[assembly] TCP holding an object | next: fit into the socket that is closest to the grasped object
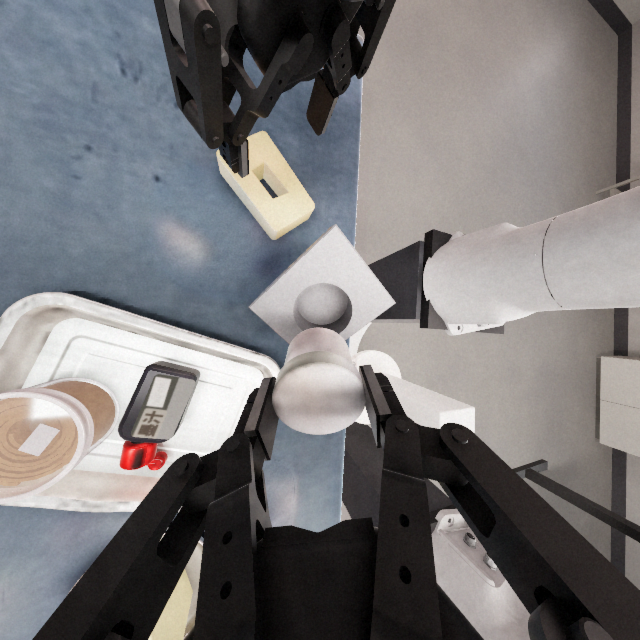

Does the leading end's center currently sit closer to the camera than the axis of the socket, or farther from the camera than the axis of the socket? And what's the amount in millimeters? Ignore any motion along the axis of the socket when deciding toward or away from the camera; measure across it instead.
farther, 20.9 mm
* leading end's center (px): (318, 353)
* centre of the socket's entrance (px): (322, 312)
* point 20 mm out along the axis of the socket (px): (323, 321)
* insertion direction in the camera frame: [-0.01, -0.41, 0.91]
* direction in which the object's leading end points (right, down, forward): [-0.02, -0.40, 0.91]
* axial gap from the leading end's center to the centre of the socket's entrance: 34.0 mm
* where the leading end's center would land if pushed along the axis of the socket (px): (318, 333)
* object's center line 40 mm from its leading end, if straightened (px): (318, 391)
